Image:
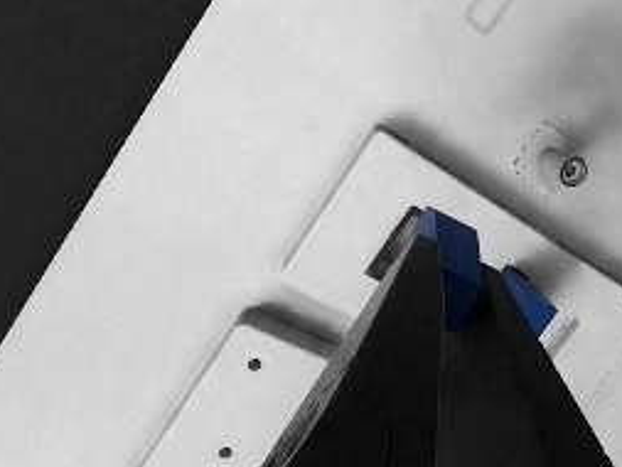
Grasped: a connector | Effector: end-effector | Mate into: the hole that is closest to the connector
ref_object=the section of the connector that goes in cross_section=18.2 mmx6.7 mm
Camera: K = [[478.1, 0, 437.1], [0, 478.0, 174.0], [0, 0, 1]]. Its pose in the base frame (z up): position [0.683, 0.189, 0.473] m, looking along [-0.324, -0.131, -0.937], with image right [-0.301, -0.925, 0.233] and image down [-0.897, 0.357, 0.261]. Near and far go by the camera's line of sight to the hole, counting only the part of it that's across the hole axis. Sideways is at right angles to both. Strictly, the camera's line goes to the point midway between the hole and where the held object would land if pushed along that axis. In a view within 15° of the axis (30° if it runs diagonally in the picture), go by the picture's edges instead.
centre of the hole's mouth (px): x=404, y=248
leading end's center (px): x=420, y=247
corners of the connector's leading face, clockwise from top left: x=427, y=204, x=453, y=217, x=414, y=289, x=387, y=277
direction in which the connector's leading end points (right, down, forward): [-0.21, -0.19, 0.96]
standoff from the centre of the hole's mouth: 30.5 mm
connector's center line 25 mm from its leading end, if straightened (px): x=450, y=307
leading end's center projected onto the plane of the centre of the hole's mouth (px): x=398, y=203

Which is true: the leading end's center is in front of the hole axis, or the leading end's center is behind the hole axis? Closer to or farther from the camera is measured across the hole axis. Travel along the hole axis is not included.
in front

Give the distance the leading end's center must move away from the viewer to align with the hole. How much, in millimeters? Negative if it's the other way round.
13.2

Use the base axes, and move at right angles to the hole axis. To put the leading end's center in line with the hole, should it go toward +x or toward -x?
-x

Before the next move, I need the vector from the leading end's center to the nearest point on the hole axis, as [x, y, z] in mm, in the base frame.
[-13.4, 2.8, 0.0]

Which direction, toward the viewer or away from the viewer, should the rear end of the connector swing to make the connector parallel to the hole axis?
away

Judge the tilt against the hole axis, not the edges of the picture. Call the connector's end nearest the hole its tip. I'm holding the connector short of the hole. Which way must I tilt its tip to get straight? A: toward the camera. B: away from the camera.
A

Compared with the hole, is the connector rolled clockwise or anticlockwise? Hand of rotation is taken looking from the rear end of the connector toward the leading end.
anticlockwise

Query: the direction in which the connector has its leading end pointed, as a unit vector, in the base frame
[-0.08, 0.00, -1.00]

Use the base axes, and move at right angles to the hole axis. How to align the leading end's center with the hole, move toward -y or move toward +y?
+y
